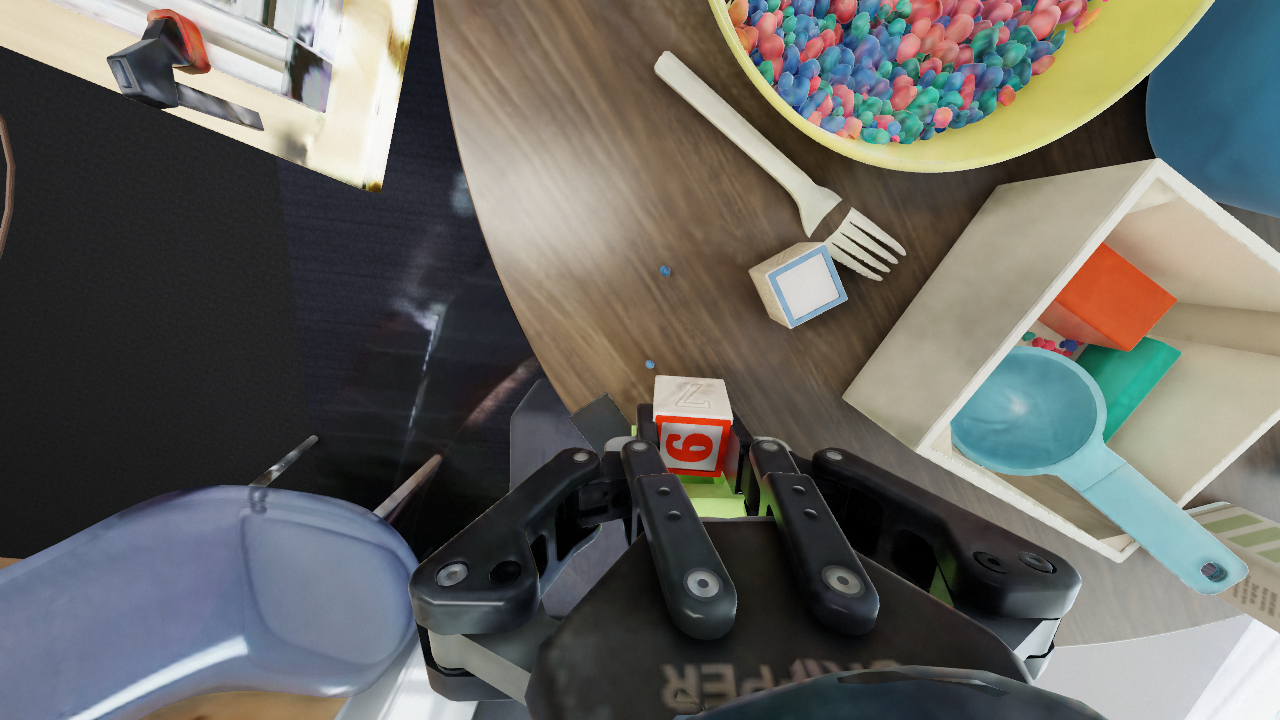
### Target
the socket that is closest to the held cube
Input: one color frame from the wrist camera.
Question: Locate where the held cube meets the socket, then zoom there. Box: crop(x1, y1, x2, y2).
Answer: crop(620, 370, 760, 510)
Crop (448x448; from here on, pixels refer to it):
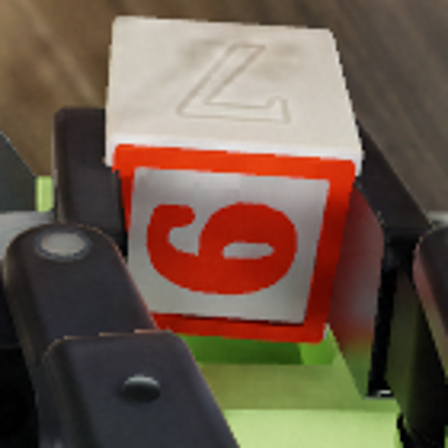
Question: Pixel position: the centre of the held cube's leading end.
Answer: (205, 262)
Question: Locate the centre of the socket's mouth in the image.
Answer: (203, 278)
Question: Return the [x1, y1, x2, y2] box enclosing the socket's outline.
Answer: [88, 205, 339, 365]
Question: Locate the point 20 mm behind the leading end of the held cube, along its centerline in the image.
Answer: (219, 144)
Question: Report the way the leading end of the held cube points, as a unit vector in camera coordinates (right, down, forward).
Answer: [-0.04, 0.89, 0.46]
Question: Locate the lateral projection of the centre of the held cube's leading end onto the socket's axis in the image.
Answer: (205, 265)
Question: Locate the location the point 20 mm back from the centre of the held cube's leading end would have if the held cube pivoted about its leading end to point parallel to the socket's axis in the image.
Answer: (217, 144)
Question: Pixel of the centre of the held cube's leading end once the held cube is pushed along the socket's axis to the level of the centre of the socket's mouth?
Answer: (203, 275)
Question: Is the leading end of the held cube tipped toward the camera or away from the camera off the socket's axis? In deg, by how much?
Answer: 0°
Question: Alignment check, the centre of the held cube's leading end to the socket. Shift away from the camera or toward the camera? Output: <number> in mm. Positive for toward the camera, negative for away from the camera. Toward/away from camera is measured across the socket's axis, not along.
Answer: 1
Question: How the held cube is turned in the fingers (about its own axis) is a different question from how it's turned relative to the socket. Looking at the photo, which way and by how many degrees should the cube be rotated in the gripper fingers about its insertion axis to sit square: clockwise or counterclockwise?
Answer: counterclockwise, 6°
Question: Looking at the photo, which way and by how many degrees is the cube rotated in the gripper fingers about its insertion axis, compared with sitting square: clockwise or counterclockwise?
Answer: clockwise, 6°
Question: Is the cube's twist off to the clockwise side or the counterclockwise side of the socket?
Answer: clockwise
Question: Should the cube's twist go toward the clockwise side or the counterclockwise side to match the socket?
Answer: counterclockwise
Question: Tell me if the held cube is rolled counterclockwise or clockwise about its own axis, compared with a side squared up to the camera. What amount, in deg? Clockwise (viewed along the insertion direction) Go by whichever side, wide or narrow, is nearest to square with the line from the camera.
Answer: 7° counterclockwise
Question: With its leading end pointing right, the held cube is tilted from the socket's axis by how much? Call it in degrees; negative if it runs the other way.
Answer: -1
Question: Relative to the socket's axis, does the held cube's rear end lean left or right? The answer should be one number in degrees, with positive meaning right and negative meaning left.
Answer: 1
